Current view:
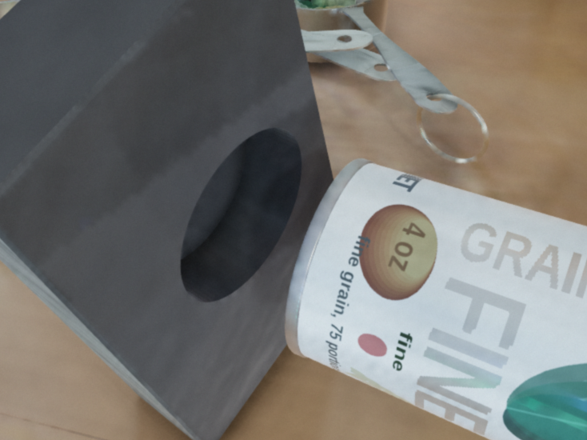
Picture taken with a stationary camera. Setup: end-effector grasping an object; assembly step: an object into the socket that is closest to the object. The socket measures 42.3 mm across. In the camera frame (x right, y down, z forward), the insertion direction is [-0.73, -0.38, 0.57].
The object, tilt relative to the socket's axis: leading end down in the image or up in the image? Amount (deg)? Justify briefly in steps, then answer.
Leading end at (330, 255)
30 mm back along its center line: (483, 312)
If it were straight, that would be at (472, 332)
The difference has a component of 23.3 px up in the image
At about 5.54 px/mm, that's 23.3 / 5.54 = 4.2 mm
Its back end leans asin(4.2 / 30) = 8° that way, so its leading end points down in the image
So: Down, 8°
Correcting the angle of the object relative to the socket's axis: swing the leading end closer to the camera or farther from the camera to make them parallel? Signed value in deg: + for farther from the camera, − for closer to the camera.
5
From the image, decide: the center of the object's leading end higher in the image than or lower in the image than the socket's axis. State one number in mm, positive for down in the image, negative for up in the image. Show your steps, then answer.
Leading end at (330, 255), socket at (245, 217)
Gap along the axis ≈ 21.6 mm
Pushed straight in, it lands at (246, 210)
Its miss has a component of 6.4 px up in the image
Scale that way ≈ 4.54 px/mm
Offset = 6.4 / 4.54 = 1.4 mm
So: -1.4
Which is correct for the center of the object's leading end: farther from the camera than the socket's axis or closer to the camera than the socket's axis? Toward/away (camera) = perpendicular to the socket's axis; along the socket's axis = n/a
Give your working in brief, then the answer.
Leading end at (330, 255), socket at (245, 217)
Gap along the axis ≈ 21.6 mm
Pushed straight in, it lands at (246, 210)
Its miss has a component of 2.4 px closer to the camera
Scale that way ≈ 2.12 px/mm
Offset = 2.4 / 2.12 = 1.1 mm
So: Closer
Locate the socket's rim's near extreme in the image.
(201, 193)
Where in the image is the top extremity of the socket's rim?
(290, 133)
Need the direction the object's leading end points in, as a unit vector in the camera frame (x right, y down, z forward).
[-0.83, -0.28, 0.48]
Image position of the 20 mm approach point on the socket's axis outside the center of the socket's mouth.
(321, 258)
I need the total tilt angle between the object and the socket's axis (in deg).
9°
